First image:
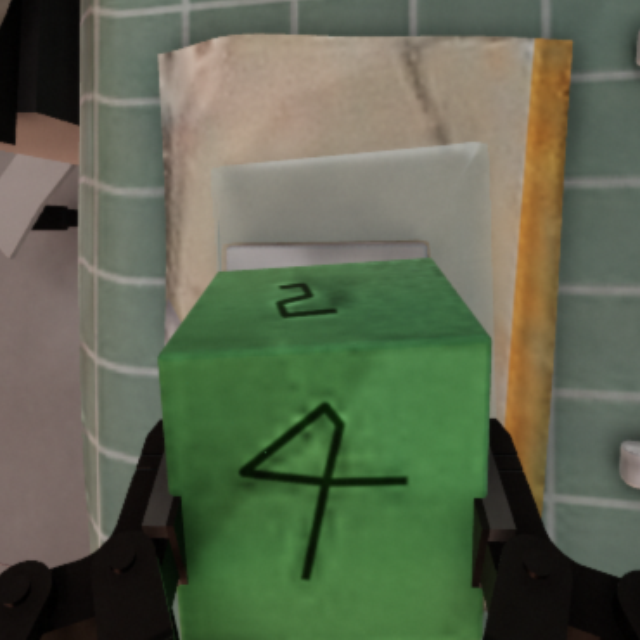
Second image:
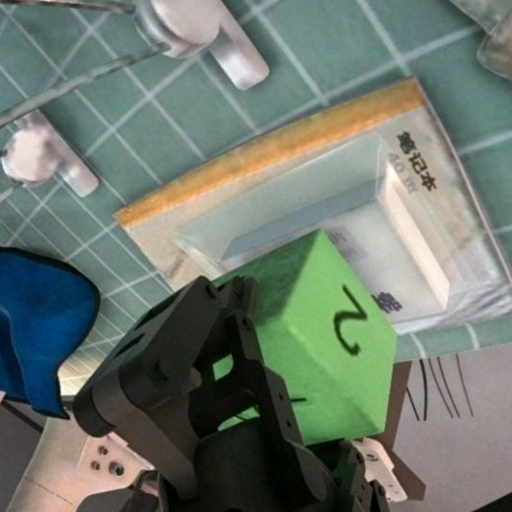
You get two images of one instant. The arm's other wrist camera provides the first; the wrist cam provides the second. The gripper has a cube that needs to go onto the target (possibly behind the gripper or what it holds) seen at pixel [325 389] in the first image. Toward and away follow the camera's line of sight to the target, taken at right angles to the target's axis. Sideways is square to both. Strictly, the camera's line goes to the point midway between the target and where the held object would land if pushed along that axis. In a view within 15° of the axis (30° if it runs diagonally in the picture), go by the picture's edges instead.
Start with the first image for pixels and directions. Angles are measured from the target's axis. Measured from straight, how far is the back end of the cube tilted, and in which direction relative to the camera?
5°, away from the camera
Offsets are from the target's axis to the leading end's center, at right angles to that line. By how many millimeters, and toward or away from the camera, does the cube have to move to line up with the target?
10.2 mm away from the camera.
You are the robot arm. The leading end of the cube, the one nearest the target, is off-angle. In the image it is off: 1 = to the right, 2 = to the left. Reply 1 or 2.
2
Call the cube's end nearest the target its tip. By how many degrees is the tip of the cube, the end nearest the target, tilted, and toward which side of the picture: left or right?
13° to the left
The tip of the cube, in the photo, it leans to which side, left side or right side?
left
